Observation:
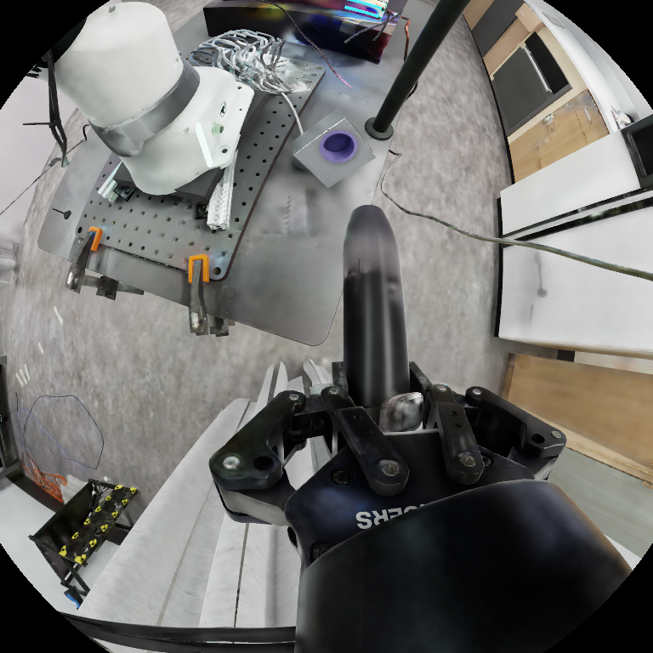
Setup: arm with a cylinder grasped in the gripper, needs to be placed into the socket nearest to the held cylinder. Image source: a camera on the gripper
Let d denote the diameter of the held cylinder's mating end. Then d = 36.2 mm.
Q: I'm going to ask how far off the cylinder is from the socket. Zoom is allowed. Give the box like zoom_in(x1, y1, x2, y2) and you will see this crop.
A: zoom_in(240, 80, 590, 430)
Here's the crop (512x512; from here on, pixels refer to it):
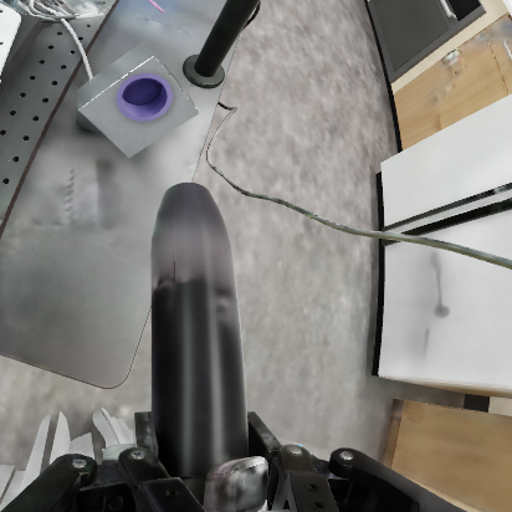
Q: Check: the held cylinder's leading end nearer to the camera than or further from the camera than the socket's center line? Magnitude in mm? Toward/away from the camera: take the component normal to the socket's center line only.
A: nearer, 12.1 mm
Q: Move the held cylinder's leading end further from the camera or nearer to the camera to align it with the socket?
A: further
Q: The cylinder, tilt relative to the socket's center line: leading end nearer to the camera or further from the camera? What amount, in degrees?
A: nearer, 8°
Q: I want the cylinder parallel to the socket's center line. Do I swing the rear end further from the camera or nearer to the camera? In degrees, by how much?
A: nearer, 8°
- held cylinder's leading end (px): (186, 196)
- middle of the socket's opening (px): (144, 97)
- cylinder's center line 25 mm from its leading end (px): (189, 234)
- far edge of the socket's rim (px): (151, 115)
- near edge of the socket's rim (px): (137, 79)
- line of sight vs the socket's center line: 26°
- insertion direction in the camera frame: [-0.11, -0.88, 0.46]
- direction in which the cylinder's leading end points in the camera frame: [0.02, -0.96, 0.29]
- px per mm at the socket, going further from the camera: 1.0
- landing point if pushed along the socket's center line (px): (144, 84)
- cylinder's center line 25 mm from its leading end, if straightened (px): (197, 228)
